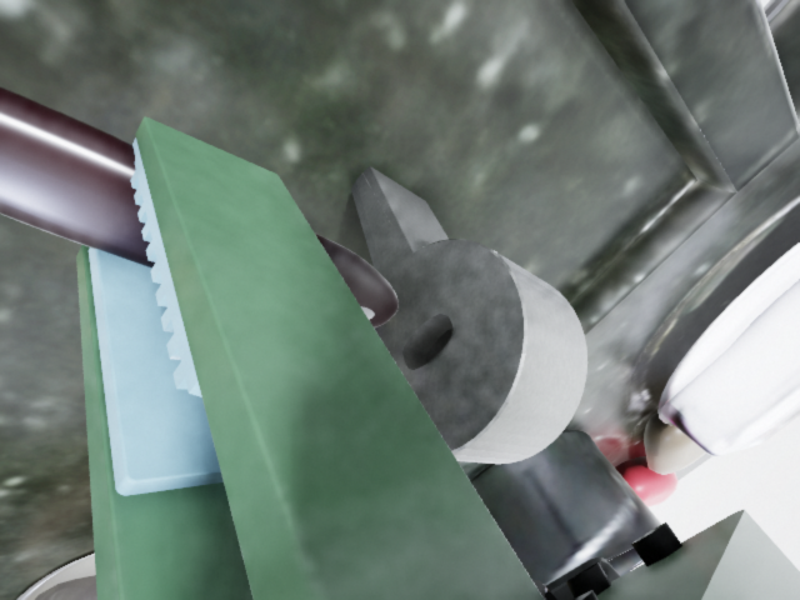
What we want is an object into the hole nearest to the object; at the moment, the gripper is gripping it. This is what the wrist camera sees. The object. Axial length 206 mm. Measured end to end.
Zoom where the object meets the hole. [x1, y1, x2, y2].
[340, 230, 580, 470]
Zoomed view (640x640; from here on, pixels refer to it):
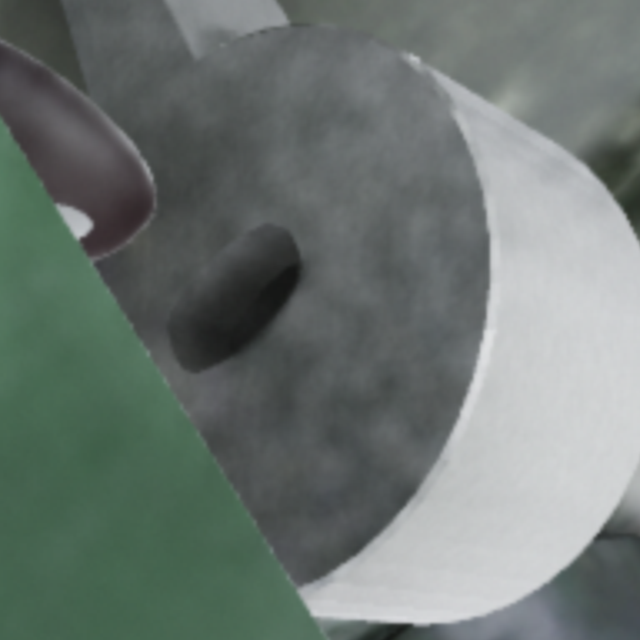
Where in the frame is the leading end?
(133, 220)
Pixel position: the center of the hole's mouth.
(232, 298)
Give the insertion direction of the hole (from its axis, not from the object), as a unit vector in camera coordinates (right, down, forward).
[0.70, 0.28, 0.66]
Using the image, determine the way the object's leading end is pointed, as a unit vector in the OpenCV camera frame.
[0.74, 0.32, 0.59]
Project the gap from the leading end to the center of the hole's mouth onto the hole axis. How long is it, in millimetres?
19.8 mm
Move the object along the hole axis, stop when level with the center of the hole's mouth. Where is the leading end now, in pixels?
(275, 271)
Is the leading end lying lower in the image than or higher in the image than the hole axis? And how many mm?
higher, 4.0 mm
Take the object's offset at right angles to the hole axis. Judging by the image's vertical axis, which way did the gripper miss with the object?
Up
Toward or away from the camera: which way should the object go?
Away from the camera
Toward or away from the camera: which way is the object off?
Toward the camera
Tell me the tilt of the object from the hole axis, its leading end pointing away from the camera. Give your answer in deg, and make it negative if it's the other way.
-5
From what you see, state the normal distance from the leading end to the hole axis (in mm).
6.0 mm
